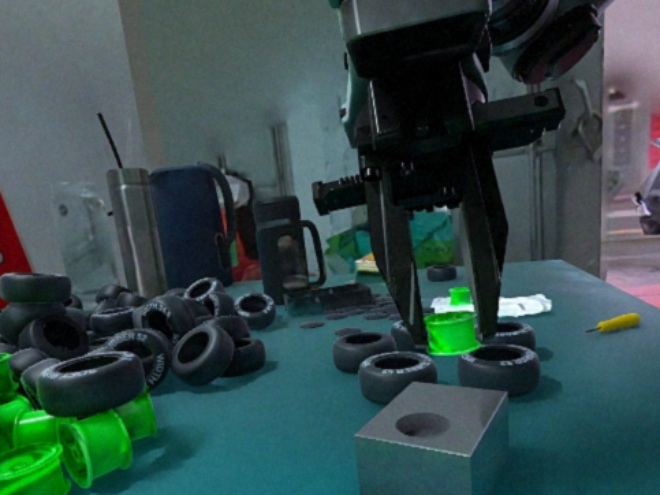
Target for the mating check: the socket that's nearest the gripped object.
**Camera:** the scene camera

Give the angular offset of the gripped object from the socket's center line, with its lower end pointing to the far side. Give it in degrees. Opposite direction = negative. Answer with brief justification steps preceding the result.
Lower end at (453, 347)
10 mm back along its center line: (449, 322)
If it were straight, that would be at (451, 322)
The difference has a component of 0.2 px to the far side
At about 0.63 px/mm, that's 0.2 / 0.63 = 0.3 mm
Its top leans asin(0.3 / 10) = 2° that way, so its lower end points to the near side
Answer: -2

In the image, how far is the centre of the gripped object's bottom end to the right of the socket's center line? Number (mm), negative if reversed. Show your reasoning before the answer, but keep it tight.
Lower end at (453, 347), socket at (422, 424)
Gap along the axis ≈ 30.9 mm
Pushed straight in, it lands at (456, 422)
Its miss has a component of 34.2 px right
Scale that way ≈ 2.56 px/mm
Offset = 34.2 / 2.56 = 13.4 mm
Answer: 13.4

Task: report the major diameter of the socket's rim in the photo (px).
55 px

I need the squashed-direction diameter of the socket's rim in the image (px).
24 px

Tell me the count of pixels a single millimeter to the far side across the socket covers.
1.1

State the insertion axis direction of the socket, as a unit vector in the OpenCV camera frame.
[0.10, 0.97, 0.20]

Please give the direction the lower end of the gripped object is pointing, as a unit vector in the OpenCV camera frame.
[0.17, 0.97, 0.15]
